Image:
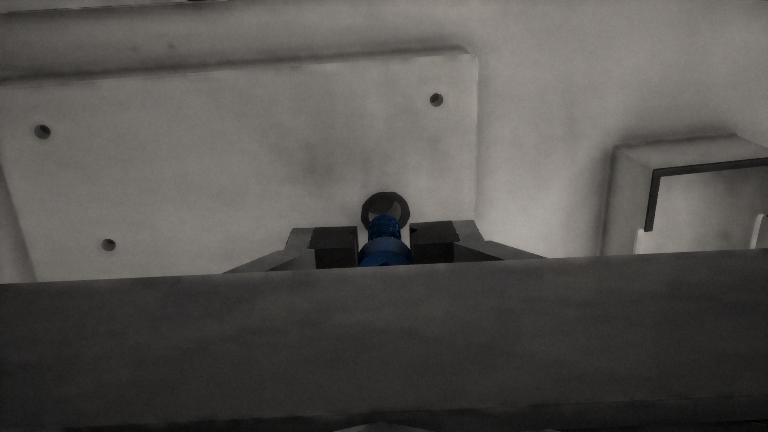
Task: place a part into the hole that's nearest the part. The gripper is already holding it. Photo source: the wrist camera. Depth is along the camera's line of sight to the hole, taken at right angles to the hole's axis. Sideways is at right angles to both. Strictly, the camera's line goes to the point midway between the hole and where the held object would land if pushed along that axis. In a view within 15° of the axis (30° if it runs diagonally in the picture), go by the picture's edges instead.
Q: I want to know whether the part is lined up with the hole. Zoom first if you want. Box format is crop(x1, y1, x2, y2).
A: crop(310, 180, 430, 300)
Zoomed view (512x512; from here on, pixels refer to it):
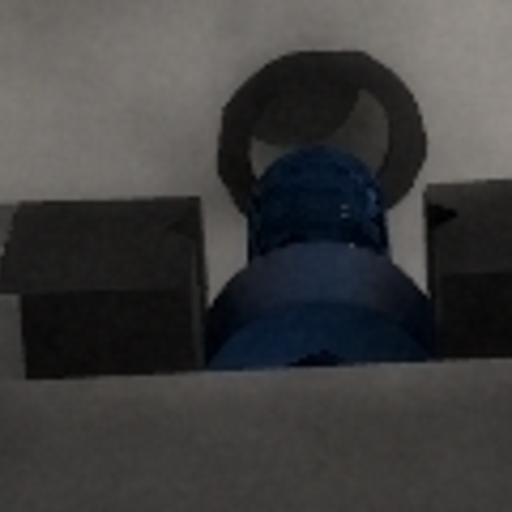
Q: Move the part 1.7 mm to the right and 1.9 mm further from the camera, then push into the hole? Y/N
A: No. That move goes the wrong way. Tilt the part's tail end 8° to the right and 7° further from the camera, pivoting on its leading end. Shift the part 1.7 mm to the right and 1.9 mm nearer to the camera. Then guide it straight in.
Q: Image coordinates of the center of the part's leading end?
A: (317, 207)
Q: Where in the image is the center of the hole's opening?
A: (321, 145)
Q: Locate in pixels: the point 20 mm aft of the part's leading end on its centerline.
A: (318, 344)
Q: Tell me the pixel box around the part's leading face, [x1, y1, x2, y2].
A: [248, 142, 385, 271]
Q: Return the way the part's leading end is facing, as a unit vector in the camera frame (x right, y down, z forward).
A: [0.00, -0.34, 0.94]
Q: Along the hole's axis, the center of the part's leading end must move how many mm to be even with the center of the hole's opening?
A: 3.6 mm
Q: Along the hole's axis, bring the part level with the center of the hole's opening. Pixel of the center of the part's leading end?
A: (306, 183)
